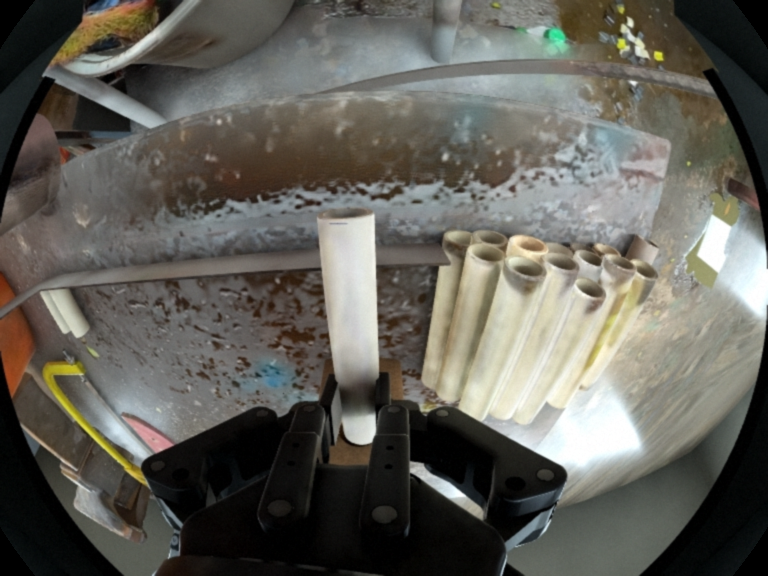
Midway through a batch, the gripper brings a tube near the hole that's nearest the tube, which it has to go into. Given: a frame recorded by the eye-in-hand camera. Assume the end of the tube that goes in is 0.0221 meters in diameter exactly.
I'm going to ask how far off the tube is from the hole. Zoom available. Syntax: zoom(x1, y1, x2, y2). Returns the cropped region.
zoom(270, 300, 450, 480)
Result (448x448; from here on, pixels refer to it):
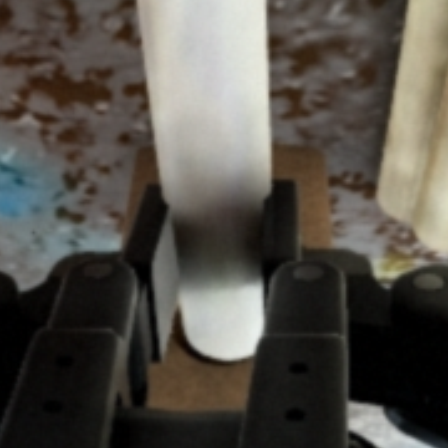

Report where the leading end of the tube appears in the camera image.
(230, 324)

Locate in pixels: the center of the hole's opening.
(221, 314)

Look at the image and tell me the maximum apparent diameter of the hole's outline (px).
108

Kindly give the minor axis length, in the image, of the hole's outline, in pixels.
98

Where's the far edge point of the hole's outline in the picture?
(216, 266)

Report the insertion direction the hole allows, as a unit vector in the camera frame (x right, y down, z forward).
[-0.04, 0.69, 0.72]

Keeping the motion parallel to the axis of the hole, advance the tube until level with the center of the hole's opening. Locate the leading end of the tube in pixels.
(231, 333)

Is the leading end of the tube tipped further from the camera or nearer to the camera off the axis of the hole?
Nearer

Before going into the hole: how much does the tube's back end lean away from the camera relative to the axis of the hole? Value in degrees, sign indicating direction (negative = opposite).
20.8

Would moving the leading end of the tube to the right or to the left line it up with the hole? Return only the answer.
Left

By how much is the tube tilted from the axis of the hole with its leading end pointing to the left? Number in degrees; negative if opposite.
-0.3

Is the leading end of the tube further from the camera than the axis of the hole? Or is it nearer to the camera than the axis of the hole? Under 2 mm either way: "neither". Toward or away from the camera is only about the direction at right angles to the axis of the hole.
Nearer

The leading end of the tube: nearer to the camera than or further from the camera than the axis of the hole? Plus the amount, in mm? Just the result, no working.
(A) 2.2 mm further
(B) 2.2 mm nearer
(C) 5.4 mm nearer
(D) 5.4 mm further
C
